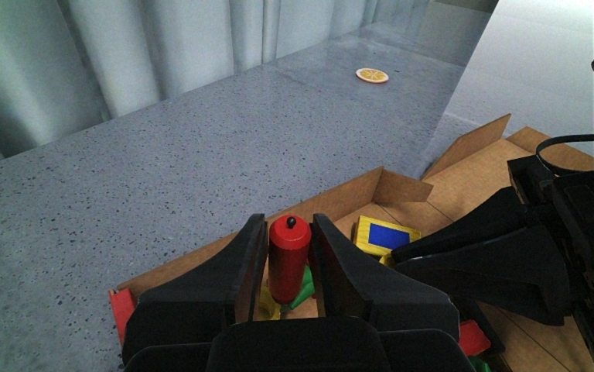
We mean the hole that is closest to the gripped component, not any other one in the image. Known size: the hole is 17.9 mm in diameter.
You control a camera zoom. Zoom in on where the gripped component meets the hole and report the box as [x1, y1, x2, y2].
[190, 230, 320, 360]
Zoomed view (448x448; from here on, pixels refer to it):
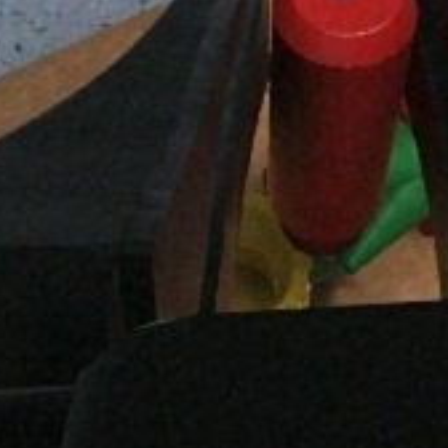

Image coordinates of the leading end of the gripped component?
(322, 220)

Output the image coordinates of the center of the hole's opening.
(235, 263)

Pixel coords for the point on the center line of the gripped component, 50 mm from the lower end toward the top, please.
(345, 6)

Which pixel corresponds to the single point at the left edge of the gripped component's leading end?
(279, 219)

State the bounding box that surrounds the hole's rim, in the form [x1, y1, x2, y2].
[174, 206, 295, 325]

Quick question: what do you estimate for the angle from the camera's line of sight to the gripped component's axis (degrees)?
26°

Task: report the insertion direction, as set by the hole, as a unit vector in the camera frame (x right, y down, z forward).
[-0.09, 0.73, 0.68]

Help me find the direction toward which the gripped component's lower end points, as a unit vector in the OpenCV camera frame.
[-0.08, 0.73, 0.68]

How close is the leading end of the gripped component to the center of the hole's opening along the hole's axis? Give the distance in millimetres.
16 mm

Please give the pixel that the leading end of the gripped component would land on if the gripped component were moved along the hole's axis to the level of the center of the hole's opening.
(316, 268)

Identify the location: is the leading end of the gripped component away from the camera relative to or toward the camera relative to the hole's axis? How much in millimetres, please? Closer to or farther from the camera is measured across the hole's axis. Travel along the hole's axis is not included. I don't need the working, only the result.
toward, 1 mm

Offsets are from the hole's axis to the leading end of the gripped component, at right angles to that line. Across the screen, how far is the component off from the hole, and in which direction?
13 mm to the right

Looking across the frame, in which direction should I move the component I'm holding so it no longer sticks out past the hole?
To the left.
